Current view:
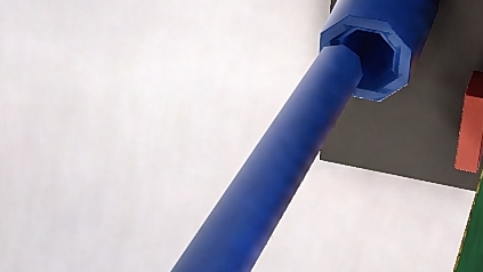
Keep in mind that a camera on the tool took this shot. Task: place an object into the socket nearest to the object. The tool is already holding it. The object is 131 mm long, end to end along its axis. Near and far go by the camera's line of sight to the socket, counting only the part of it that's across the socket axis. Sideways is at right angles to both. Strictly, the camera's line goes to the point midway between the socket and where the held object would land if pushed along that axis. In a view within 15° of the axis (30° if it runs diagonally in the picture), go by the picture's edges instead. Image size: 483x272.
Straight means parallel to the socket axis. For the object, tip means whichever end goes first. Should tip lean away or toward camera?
toward
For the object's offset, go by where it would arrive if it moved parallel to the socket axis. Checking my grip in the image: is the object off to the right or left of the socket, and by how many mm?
Left, 3.6 mm
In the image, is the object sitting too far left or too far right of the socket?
Left
